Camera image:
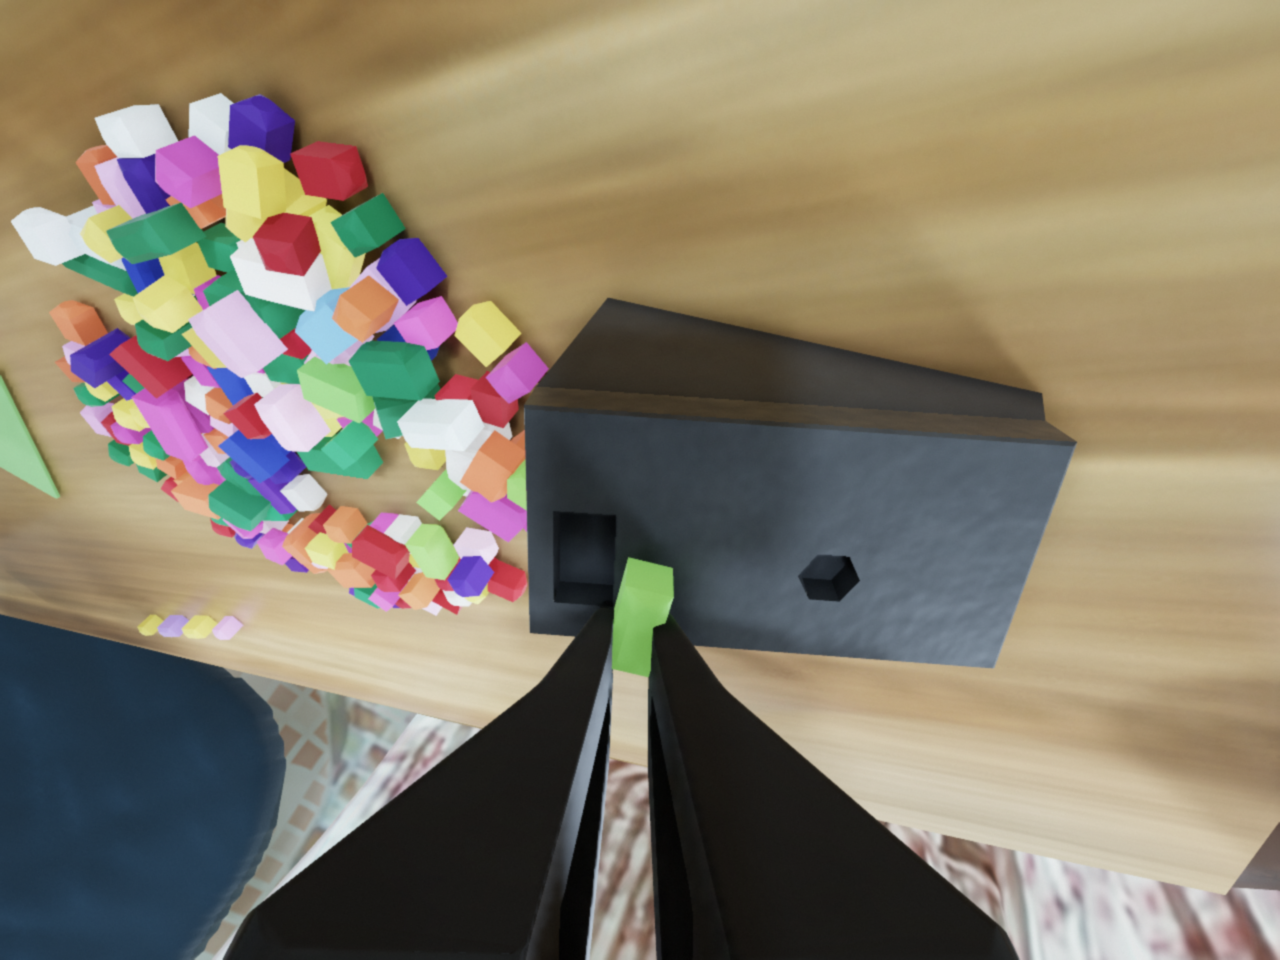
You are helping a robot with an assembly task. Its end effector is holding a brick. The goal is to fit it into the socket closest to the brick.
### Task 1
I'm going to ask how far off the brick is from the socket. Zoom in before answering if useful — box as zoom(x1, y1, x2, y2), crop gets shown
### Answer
zoom(480, 450, 760, 730)
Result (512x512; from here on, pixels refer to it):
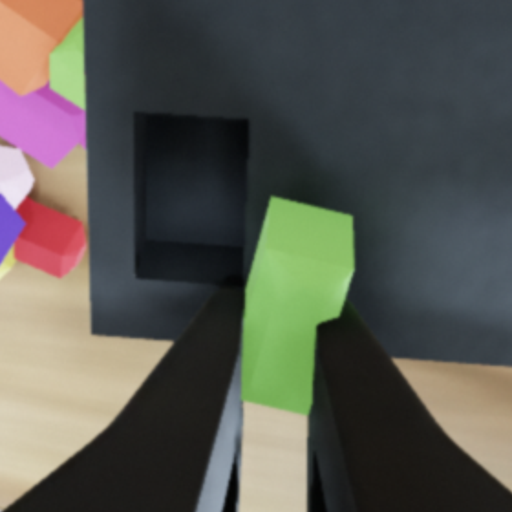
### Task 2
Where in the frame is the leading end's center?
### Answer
(291, 277)
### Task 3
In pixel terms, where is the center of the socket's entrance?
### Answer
(189, 202)
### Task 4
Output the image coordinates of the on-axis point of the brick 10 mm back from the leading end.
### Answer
(287, 337)
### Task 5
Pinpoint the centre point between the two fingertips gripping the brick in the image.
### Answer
(277, 341)
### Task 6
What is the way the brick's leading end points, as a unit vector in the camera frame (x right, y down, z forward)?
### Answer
[0.04, -0.36, 0.93]
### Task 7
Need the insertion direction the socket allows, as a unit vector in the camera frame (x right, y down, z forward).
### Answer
[0.05, -0.42, 0.90]
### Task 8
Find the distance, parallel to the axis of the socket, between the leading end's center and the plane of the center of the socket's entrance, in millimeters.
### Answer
3 mm
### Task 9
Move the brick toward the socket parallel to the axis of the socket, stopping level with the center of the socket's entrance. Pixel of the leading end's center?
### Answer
(292, 260)
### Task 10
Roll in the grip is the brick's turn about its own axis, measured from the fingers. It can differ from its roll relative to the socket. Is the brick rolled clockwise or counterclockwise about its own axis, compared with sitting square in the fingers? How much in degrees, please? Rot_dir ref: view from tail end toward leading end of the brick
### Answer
12 degrees clockwise
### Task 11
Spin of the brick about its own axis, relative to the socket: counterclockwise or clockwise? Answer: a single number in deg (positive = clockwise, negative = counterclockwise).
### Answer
11
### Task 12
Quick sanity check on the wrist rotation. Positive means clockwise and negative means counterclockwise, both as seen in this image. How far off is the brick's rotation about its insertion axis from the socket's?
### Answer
11°
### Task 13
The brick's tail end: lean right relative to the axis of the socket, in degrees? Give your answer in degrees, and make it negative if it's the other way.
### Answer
0
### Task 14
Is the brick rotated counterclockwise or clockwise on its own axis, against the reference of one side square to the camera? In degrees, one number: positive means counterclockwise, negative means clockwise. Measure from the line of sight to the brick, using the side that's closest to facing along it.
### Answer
-11
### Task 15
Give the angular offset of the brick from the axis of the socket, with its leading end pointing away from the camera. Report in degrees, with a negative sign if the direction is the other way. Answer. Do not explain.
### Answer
4
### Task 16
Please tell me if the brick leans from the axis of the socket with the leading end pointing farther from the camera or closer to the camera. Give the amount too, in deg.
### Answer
4 degrees farther
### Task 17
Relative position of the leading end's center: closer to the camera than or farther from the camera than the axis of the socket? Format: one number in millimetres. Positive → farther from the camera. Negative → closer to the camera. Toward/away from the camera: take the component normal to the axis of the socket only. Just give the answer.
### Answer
5
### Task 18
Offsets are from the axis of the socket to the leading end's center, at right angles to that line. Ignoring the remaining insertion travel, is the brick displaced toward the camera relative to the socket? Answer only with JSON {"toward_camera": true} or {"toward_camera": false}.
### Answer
{"toward_camera": false}
